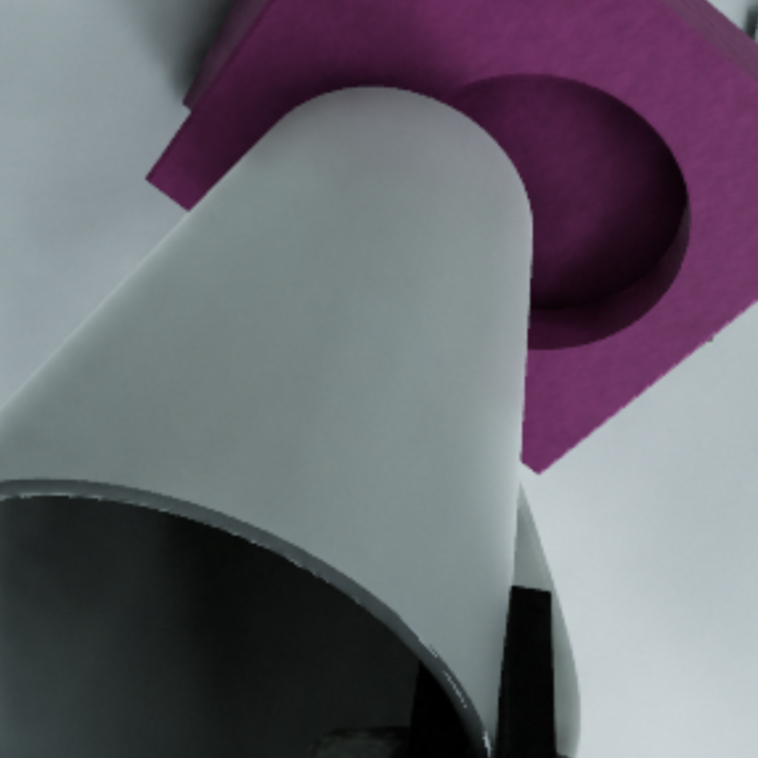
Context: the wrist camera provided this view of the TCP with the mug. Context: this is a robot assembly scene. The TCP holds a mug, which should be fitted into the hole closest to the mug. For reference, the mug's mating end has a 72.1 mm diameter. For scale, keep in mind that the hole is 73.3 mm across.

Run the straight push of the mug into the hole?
No. Swing the mug's back end 2° to the near side, pivoting on its leading end. Move the mug 32.0 mm right and 10.7 mm to the near side. Then slide it straight in.
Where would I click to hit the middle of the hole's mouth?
(529, 221)
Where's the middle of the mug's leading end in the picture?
(386, 221)
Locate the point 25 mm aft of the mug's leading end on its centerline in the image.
(361, 279)
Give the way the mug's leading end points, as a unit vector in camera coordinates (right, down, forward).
[0.20, -0.49, 0.85]
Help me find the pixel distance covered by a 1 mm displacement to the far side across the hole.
3.7
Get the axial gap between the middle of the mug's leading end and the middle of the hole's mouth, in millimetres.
4.5
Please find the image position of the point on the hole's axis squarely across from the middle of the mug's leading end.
(527, 230)
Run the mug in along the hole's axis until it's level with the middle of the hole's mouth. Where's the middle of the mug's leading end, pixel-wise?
(391, 212)
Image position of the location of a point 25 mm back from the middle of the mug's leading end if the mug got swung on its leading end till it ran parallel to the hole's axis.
(360, 274)
